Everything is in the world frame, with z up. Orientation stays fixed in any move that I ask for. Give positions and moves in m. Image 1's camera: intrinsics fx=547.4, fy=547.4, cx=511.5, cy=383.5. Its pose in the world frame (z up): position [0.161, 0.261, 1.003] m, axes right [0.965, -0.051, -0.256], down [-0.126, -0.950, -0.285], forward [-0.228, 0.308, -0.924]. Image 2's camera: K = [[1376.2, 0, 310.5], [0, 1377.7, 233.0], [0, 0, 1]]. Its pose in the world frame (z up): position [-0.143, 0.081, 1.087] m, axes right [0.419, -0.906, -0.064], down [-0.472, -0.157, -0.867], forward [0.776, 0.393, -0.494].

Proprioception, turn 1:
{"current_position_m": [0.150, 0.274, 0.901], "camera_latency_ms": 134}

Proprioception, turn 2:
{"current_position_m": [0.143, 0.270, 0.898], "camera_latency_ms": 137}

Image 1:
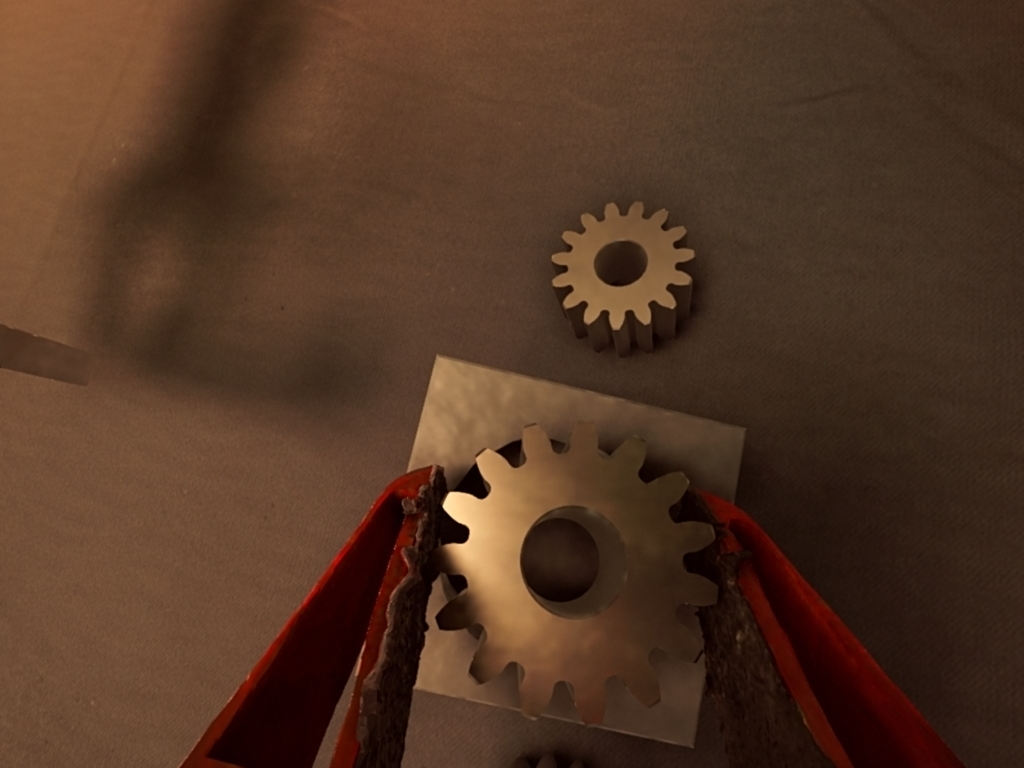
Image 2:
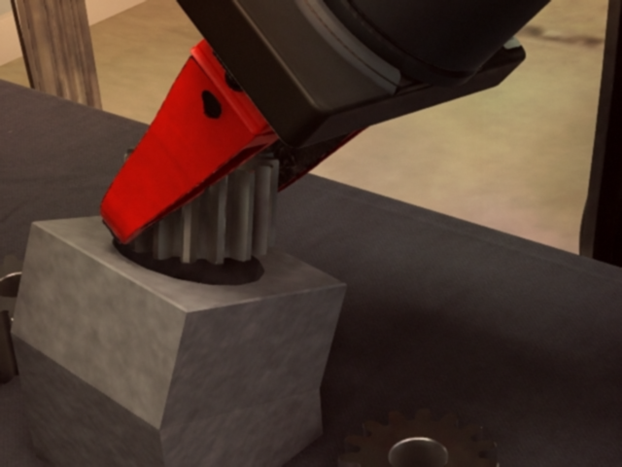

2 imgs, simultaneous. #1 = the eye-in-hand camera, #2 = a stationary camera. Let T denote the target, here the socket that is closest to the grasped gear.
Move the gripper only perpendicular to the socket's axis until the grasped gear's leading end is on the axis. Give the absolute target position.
[0.142, 0.271, 0.899]

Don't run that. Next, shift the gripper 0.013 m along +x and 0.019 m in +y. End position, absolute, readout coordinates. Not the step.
[0.156, 0.289, 0.898]
